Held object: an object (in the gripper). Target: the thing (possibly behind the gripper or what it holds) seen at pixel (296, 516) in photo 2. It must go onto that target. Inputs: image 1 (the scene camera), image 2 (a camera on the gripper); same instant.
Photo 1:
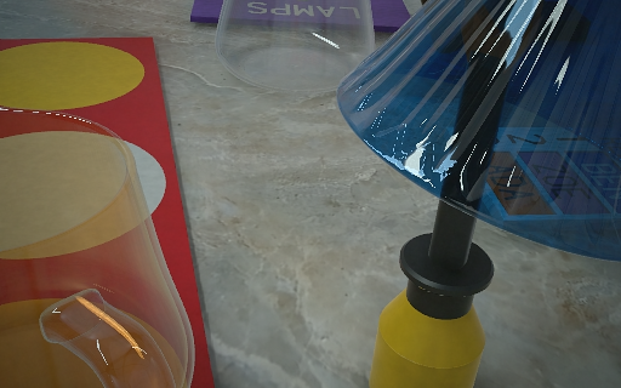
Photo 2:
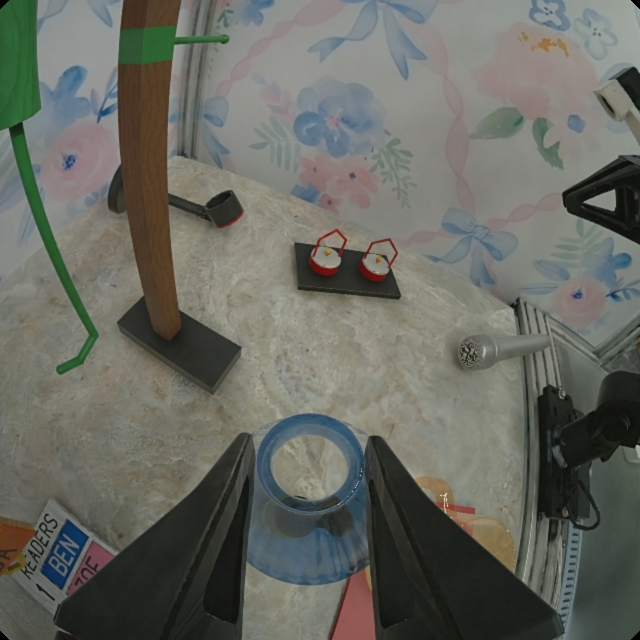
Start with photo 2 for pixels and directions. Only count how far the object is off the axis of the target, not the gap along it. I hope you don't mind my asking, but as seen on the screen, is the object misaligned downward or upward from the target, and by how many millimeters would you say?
Upward, 10.6 mm
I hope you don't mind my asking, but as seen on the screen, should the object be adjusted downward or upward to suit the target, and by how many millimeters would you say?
Downward, 10.6 mm
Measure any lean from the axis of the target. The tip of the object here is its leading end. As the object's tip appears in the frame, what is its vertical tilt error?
Tip tilted down
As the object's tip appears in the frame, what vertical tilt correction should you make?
Tip tilted up
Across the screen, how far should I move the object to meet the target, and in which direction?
2.0 mm to the right
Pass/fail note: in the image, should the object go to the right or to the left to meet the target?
To the right
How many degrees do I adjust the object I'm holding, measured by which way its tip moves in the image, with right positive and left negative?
-14°
